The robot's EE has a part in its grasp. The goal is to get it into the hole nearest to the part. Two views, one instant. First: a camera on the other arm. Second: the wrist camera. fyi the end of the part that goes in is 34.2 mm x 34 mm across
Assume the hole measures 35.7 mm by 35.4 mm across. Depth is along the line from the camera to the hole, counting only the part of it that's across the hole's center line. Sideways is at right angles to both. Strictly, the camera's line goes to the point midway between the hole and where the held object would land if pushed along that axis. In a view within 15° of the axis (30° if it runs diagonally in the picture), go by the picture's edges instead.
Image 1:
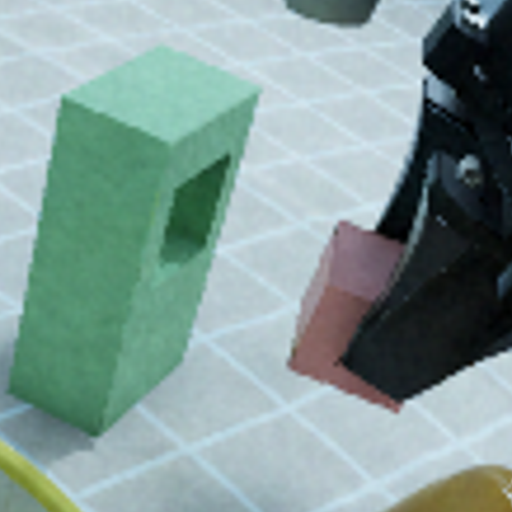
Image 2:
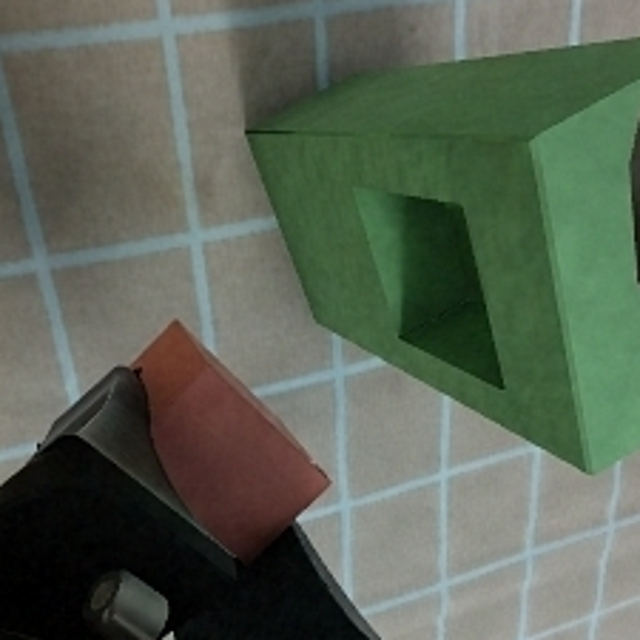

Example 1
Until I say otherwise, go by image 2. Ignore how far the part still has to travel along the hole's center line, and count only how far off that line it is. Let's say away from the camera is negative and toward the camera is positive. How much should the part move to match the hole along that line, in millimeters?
+8.8 mm
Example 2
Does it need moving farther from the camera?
No.
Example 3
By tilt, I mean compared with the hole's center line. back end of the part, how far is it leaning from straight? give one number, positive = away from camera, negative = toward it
+12°
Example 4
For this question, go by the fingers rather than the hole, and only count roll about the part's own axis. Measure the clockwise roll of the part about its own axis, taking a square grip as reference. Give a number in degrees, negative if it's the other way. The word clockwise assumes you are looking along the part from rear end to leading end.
-3
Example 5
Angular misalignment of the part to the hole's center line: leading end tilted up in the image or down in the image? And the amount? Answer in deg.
up, 15°
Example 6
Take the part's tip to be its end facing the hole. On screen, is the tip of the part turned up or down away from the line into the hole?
up
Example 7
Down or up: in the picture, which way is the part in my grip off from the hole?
down
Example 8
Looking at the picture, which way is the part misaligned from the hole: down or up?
Down
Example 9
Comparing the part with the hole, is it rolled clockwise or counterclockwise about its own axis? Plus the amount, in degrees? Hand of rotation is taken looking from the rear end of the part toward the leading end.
counterclockwise, 4°
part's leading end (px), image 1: (312, 292)
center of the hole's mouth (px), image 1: (191, 220)
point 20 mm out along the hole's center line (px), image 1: (254, 251)
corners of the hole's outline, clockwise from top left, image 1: (176, 188), (233, 149), (205, 248), (149, 292)
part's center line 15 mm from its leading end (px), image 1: (362, 313)
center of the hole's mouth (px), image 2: (425, 284)
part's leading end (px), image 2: (251, 395)
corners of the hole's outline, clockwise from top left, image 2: (351, 186), (462, 204), (506, 391), (399, 339)
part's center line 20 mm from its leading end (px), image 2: (179, 466)
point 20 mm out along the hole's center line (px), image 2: (334, 335)
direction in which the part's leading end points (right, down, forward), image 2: [0.71, -0.69, -0.12]
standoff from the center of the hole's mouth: 37.7 mm
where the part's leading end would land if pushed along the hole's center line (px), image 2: (412, 303)
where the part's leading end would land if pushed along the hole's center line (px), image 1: (195, 232)
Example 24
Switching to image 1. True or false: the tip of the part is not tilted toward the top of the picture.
True
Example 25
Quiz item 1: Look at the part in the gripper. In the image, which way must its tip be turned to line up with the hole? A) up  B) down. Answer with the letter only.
A
